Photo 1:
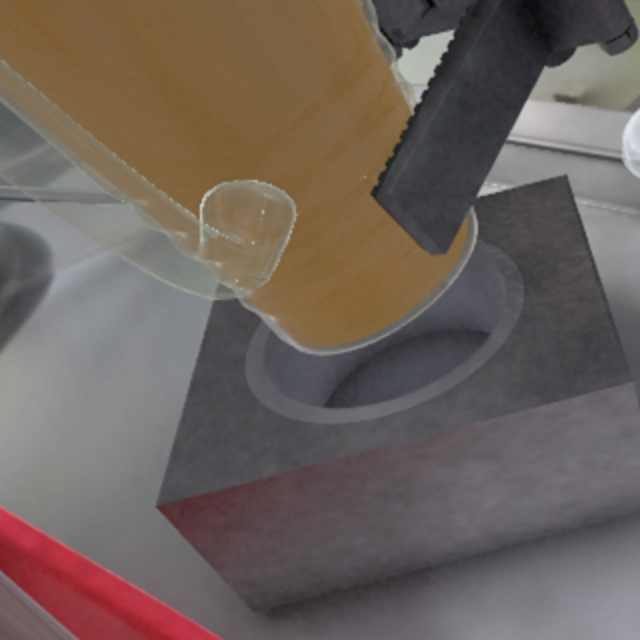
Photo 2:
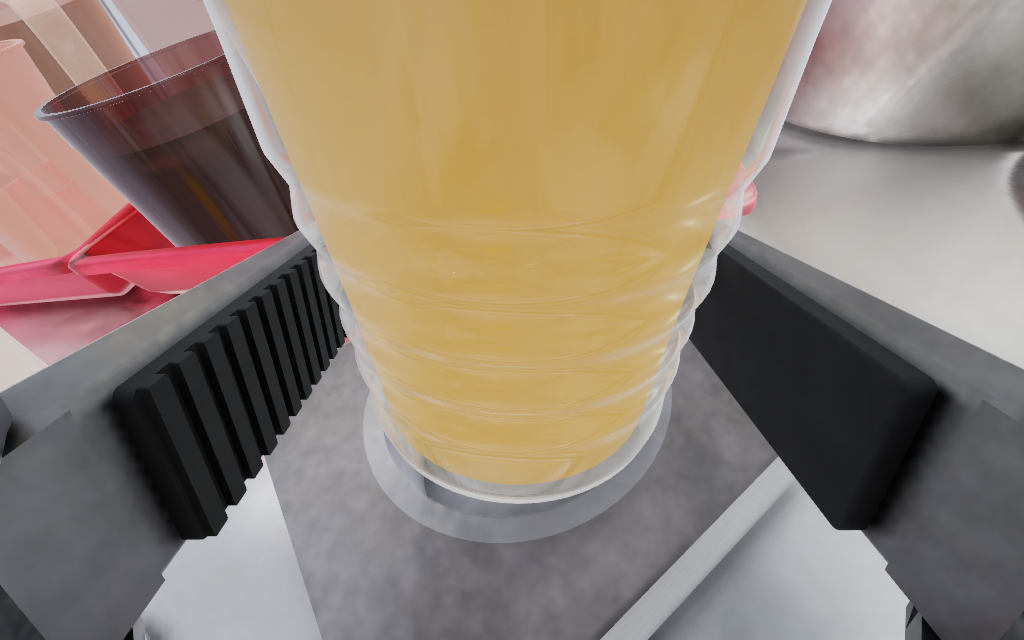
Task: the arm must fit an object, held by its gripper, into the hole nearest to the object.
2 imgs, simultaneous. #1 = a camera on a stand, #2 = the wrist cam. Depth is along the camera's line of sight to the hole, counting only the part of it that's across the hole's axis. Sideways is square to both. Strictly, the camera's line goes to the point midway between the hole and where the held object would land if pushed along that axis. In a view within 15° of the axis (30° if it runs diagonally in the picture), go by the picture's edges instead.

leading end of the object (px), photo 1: (381, 274)
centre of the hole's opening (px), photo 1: (384, 317)
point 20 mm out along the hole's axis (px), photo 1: (357, 260)
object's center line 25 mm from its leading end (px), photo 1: (327, 205)
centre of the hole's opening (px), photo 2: (510, 382)
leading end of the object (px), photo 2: (517, 385)
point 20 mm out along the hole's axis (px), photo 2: (495, 330)
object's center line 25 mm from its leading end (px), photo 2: (517, 297)
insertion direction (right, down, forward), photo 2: [0.18, 0.71, 0.68]
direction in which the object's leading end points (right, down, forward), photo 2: [0.01, 0.81, 0.59]
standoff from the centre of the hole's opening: 8.8 mm
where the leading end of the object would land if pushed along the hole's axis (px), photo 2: (523, 406)
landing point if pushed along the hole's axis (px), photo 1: (392, 298)

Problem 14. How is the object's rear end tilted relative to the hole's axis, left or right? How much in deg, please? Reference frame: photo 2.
11° right

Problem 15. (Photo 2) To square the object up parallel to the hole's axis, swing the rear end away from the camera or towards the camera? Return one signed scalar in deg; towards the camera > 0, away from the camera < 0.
6

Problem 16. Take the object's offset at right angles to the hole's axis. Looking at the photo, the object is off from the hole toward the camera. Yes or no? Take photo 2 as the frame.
Yes
